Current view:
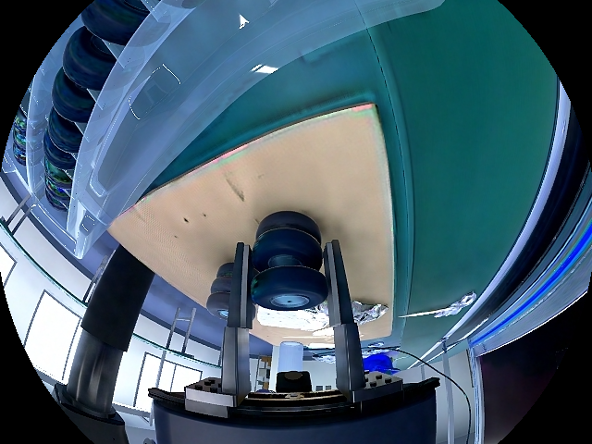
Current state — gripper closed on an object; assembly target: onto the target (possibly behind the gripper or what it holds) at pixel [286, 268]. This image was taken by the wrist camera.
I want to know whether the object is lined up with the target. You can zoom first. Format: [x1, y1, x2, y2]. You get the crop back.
[230, 200, 350, 320]
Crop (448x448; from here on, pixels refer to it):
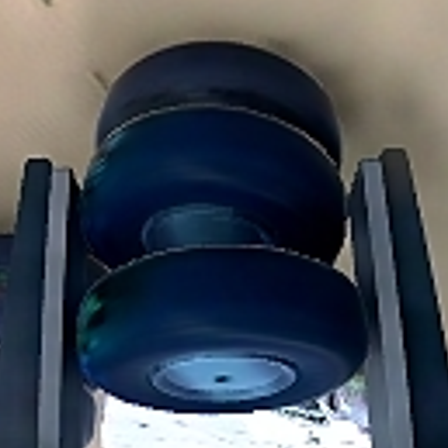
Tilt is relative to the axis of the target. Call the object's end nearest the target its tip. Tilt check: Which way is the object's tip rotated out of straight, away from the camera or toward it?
The tip is rotated 4.2° toward the camera.
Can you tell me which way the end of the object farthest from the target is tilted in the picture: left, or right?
Right
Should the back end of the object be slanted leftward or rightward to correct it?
It should be slanted leftward.
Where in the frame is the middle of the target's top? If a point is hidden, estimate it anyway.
(209, 254)
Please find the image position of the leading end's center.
(220, 298)
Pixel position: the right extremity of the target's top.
(331, 264)
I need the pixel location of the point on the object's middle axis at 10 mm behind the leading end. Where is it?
(222, 357)
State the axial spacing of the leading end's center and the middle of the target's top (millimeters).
7.2 mm
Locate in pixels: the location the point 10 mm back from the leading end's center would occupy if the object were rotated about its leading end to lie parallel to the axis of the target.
(215, 355)
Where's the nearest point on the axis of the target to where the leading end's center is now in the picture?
(205, 292)
